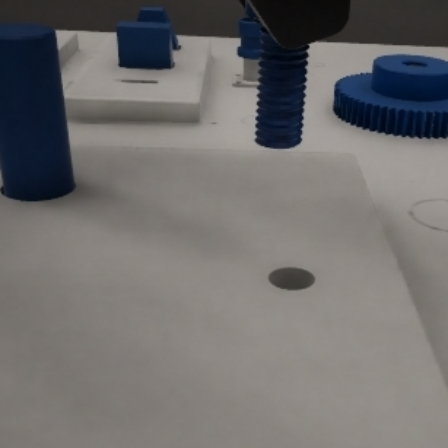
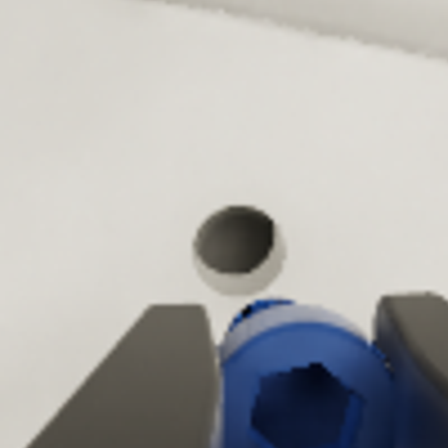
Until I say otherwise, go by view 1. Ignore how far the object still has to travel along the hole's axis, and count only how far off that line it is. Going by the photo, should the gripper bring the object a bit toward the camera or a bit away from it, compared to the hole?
A bit away from the camera, 2.7 mm.
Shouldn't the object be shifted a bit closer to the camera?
No
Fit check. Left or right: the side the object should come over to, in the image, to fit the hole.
Right
